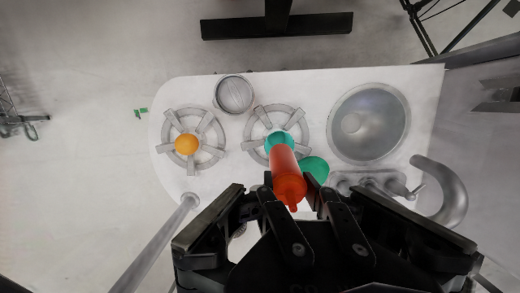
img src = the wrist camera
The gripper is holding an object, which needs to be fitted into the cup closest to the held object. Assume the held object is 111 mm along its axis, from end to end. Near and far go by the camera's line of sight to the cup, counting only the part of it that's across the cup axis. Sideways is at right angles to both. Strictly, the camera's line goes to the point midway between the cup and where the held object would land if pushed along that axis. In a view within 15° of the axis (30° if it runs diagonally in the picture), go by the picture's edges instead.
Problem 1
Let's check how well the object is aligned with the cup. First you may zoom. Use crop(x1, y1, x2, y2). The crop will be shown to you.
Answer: crop(230, 110, 330, 210)
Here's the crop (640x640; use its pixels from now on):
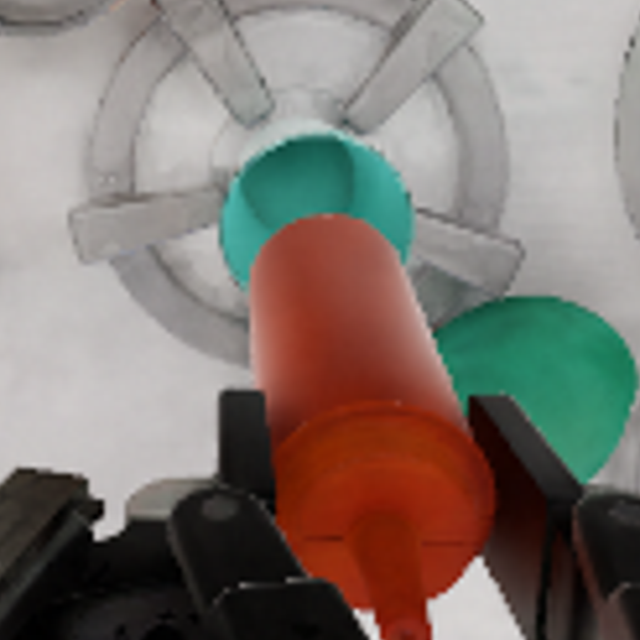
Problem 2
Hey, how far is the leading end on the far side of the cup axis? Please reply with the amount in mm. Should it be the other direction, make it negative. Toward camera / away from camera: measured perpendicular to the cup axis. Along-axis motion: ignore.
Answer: 6.0
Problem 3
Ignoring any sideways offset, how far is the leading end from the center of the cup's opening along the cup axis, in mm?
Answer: Can't tell exactly when looking along the axis: about 20 to 47 mm. A side view would settle it.
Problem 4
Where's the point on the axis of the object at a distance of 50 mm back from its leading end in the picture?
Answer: (350, 394)
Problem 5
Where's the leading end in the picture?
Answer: (325, 285)
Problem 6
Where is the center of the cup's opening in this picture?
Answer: (316, 229)
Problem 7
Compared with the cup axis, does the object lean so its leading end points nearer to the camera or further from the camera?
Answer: nearer
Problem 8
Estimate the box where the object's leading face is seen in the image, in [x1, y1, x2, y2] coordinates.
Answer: [248, 212, 403, 355]
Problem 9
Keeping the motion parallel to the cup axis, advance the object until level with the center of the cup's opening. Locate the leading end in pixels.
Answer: (315, 254)
